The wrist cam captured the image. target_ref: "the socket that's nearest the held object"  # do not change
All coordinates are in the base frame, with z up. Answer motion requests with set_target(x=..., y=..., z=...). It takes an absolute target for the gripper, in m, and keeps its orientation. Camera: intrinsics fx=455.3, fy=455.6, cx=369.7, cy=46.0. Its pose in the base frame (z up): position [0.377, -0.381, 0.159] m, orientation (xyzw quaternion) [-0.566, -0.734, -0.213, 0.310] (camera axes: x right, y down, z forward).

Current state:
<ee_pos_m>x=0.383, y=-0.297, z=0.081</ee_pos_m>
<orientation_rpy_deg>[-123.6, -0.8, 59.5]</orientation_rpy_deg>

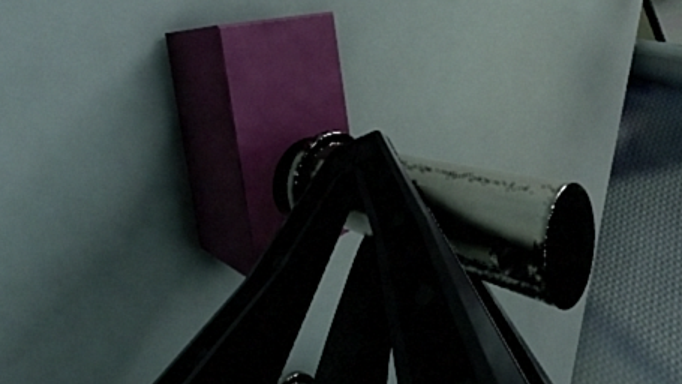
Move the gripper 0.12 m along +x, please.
set_target(x=0.503, y=-0.297, z=0.081)
